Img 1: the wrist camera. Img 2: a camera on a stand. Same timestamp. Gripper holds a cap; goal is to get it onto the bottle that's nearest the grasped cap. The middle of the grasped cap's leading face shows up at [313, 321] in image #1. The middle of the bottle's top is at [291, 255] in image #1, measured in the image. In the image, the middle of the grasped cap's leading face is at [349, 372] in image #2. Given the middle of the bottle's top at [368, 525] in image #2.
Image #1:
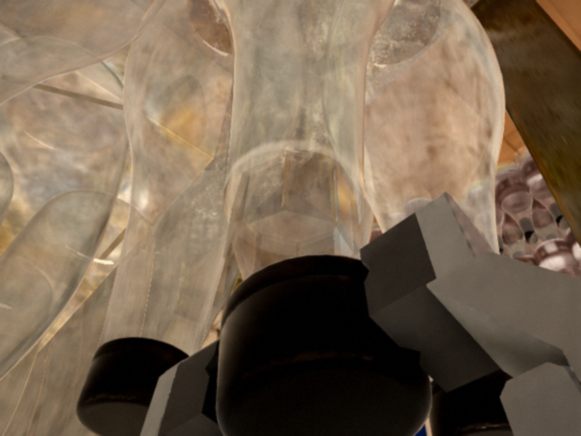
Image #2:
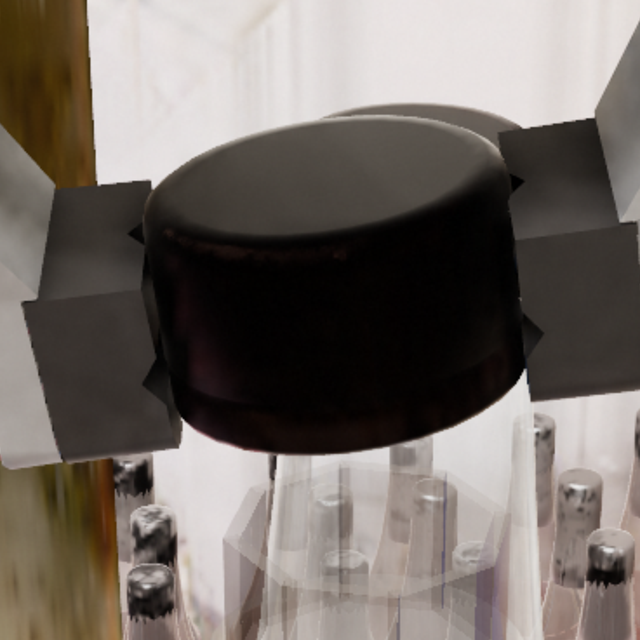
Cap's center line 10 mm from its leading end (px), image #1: [320, 374]
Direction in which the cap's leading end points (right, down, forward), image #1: [-0.06, -0.62, 0.78]
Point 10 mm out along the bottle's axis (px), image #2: [369, 418]
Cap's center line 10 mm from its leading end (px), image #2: [334, 261]
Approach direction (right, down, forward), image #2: [0.01, 0.89, 0.46]
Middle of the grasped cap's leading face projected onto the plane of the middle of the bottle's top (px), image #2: [349, 500]
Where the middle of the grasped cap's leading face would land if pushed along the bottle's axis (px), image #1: [314, 265]

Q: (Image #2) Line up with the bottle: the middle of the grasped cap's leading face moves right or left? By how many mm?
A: 2 mm right

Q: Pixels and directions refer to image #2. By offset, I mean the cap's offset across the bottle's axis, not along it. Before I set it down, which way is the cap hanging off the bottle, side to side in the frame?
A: Left

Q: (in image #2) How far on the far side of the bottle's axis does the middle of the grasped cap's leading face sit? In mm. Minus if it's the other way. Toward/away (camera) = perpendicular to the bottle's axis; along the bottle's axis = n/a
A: 5

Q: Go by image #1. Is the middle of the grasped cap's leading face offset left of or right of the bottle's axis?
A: Right

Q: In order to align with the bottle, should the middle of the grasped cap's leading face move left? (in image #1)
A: Yes
